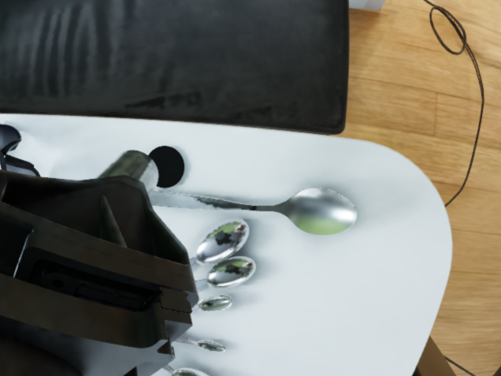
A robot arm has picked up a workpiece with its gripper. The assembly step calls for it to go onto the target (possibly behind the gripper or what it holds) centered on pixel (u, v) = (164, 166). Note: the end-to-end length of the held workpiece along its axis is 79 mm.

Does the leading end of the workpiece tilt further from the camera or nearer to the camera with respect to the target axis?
Further

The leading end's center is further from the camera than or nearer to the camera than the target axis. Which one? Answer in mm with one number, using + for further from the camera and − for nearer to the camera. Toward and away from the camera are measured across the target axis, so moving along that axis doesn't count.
3.1

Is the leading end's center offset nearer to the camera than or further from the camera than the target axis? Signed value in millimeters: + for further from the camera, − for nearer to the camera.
3.1

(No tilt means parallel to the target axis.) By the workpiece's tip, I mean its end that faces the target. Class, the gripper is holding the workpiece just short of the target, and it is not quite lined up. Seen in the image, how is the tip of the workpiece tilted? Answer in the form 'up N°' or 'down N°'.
up 20°

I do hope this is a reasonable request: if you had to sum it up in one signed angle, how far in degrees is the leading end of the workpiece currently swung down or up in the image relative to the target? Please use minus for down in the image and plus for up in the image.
+20°

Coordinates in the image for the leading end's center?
(134, 173)

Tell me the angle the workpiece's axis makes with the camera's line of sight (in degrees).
28

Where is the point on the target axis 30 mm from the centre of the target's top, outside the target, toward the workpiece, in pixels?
(147, 167)

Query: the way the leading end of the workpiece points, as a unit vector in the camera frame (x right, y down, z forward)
[0.18, -0.34, 0.92]

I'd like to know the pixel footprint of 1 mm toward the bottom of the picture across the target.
1.3

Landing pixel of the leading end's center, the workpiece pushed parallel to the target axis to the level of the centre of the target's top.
(160, 171)

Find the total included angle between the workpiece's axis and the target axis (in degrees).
22
